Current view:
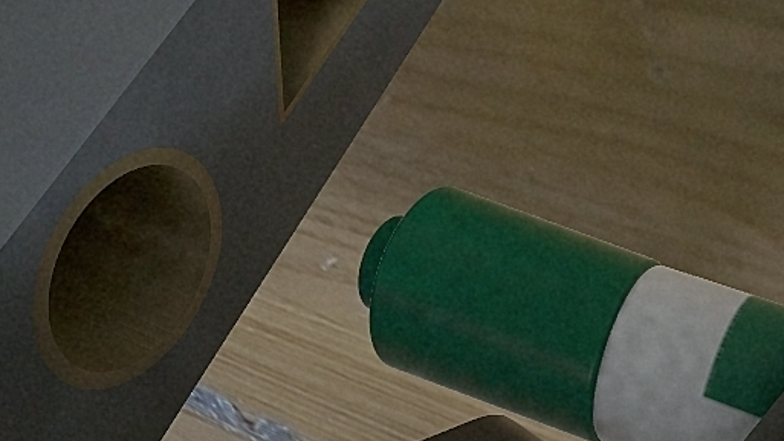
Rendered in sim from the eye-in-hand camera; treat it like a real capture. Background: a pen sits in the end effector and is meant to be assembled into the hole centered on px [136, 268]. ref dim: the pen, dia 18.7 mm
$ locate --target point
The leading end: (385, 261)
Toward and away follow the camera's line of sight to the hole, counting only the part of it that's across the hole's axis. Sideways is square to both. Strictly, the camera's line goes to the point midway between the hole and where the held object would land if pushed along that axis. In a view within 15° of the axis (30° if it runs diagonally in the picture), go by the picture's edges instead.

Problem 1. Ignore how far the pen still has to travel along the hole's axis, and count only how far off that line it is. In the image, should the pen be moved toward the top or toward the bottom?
Bottom
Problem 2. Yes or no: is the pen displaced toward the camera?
No
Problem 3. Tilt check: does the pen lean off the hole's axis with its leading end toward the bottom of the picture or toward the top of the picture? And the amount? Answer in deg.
0°
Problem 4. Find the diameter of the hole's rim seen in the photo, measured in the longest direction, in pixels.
223
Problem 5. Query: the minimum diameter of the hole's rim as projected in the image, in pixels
141
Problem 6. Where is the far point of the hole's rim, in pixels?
(198, 288)
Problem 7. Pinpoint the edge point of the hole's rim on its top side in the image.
(179, 168)
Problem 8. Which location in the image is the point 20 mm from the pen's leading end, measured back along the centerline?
(560, 326)
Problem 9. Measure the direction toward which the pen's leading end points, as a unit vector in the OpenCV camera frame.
[-0.85, -0.23, 0.47]
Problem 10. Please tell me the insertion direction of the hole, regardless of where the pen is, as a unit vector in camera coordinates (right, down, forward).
[-0.86, -0.23, 0.46]
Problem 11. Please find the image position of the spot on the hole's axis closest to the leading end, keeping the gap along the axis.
(278, 328)
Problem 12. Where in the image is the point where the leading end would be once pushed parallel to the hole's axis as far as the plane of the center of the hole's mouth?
(251, 213)
